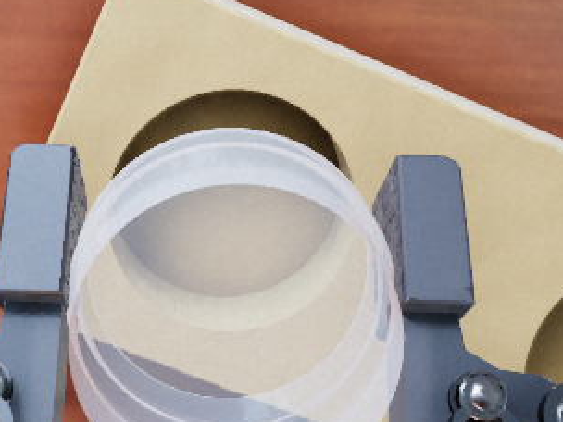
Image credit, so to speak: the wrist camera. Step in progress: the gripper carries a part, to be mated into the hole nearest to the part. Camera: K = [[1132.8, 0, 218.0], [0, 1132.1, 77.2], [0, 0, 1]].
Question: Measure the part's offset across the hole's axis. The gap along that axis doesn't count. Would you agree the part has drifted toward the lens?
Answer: Yes

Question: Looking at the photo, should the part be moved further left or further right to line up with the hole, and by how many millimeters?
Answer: Further right, 2.1 mm

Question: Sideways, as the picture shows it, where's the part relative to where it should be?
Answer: Too far left

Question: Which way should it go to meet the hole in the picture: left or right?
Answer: Right

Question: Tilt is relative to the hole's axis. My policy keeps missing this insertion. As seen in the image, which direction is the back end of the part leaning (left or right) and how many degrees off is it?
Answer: Left, 1.7 degrees
